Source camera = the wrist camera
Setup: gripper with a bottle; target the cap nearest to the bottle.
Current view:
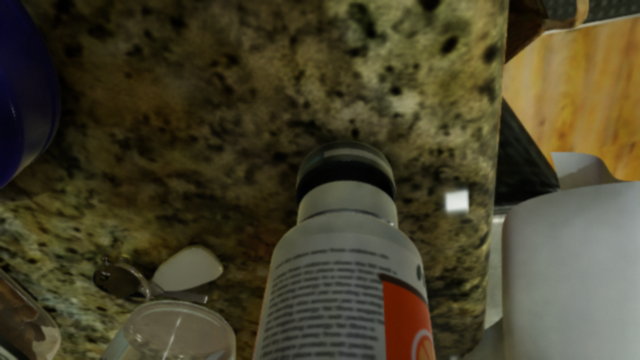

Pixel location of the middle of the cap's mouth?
(345, 200)

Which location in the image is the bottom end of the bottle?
(347, 214)

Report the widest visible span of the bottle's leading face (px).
98 px

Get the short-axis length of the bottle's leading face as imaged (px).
62 px

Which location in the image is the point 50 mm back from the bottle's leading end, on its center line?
(343, 349)

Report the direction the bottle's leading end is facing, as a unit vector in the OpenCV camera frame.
[0.07, -0.71, 0.70]

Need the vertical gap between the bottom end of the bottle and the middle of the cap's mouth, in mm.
8.2 mm

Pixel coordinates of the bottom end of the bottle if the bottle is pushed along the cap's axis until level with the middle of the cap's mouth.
(346, 200)

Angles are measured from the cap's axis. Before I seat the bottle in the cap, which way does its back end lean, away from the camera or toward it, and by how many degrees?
Away from the camera, by 6.2 degrees.

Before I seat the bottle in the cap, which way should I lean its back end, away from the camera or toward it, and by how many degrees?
Toward the camera, by 6.2 degrees.
